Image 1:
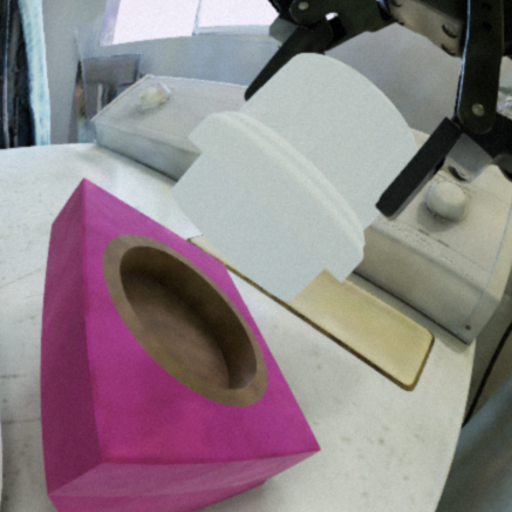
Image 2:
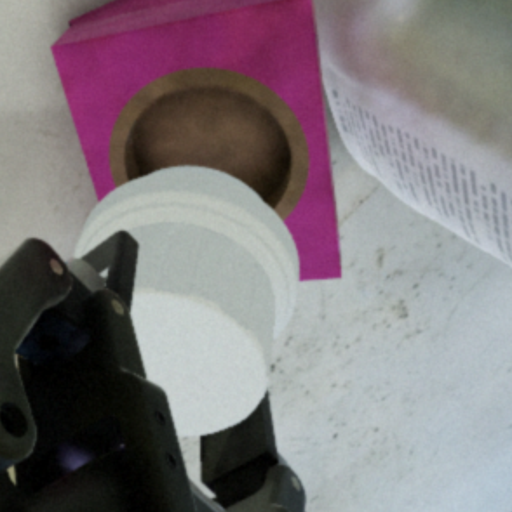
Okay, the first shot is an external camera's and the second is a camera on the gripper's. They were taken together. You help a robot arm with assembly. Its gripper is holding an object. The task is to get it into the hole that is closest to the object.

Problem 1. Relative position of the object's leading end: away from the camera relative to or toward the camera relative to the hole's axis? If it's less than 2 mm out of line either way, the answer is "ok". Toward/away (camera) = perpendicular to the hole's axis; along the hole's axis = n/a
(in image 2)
Away
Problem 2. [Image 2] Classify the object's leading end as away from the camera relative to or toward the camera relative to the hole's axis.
Away
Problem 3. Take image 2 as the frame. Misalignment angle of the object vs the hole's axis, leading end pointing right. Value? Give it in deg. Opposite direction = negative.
-1.5
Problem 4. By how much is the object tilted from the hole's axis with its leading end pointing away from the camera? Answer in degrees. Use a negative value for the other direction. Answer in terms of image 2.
-2.3
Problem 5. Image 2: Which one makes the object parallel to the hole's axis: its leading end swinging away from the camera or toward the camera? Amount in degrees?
Away, 2.3°
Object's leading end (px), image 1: [234, 242]
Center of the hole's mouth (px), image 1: [194, 311]
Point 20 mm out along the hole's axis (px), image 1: [237, 271]
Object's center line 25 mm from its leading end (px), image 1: [282, 190]
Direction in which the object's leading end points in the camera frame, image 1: [-0.66, 0.69, 0.30]
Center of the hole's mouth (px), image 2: [205, 165]
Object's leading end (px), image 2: [192, 237]
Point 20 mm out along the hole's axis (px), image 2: [197, 191]
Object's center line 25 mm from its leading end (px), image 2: [182, 282]
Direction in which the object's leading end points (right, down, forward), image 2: [0.22, -0.60, 0.77]
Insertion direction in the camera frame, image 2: [0.23, -0.57, 0.79]
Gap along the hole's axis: 2.29 cm
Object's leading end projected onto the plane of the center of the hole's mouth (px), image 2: [201, 205]
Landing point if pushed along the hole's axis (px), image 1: [191, 284]
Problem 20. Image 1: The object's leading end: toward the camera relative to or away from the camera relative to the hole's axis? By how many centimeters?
Away, 1.51 cm
